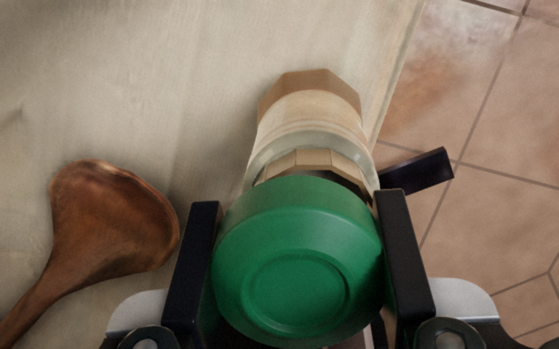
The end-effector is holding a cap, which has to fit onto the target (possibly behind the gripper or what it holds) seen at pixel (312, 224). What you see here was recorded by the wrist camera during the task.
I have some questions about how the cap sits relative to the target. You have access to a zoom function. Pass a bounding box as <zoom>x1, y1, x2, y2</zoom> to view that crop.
<zoom>150, 89, 410, 349</zoom>
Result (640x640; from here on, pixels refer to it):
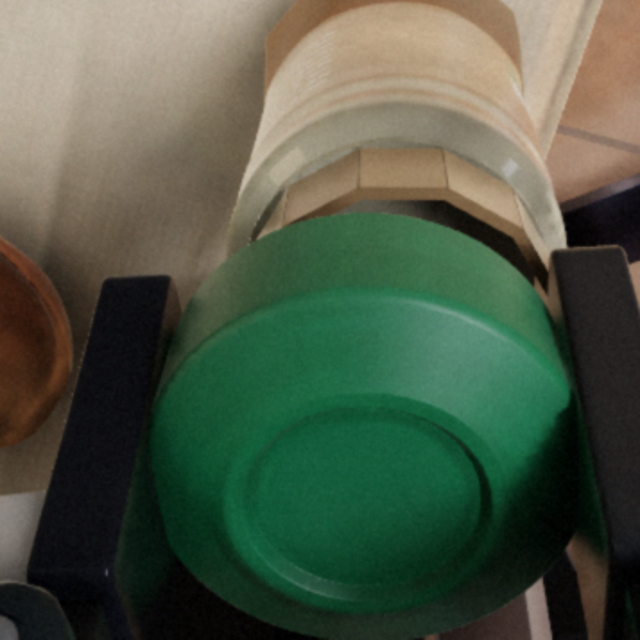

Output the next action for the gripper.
Tilt the cap's tail end 4.1° toward the viewer, pivoting on its leading end. Shift the cap 3.7 mm to the right and 1.6 mm toward the viewer. Then guide it straight on.

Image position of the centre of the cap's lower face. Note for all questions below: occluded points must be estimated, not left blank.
(365, 386)

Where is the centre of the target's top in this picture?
(400, 333)

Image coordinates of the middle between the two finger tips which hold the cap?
(365, 321)

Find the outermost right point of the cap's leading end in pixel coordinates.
(565, 384)

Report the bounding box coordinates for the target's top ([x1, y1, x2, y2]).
[241, 186, 562, 466]

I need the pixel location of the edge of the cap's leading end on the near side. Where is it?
(361, 210)

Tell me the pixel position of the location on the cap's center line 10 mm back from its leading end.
(365, 448)

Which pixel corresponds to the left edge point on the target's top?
(239, 335)

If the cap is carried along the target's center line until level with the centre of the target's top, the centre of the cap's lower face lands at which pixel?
(366, 347)

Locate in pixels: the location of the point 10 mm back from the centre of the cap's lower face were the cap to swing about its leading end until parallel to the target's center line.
(364, 442)
